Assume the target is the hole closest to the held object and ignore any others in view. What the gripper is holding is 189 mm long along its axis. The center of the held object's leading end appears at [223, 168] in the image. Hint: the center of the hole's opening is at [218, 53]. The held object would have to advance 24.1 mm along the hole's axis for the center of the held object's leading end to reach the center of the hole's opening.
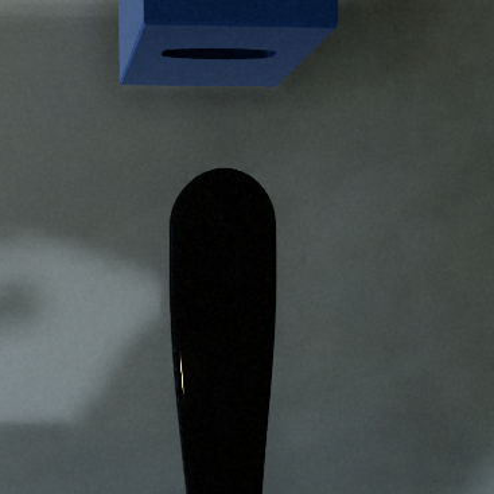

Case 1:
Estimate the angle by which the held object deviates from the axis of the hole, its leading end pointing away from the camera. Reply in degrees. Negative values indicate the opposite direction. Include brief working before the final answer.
Leading end at [223, 168]
50 mm back along its center line: [219, 443]
If it were straight, that would be at [223, 447]
The difference has a component of 2.9 px away from the camera
At about 0.71 px/mm, that's 2.9 / 0.71 = 4.1 mm
Its back end leans asin(4.1 / 50) = 5° that way, so its leading end points toward the camera
Final answer: -5

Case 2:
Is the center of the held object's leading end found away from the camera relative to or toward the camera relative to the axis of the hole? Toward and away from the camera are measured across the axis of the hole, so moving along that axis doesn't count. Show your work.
Leading end at [223, 168], hole at [218, 53]
Gap along the axis ≈ 24.1 mm
Pushed straight in, it lands at [222, 30]
Its miss has a component of 23.6 px toward the camera
Scale that way ≈ 1.96 px/mm
Offset = 23.6 / 1.96 = 12.0 mm
Final answer: Toward
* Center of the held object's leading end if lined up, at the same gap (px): [219, 181]
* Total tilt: 5°
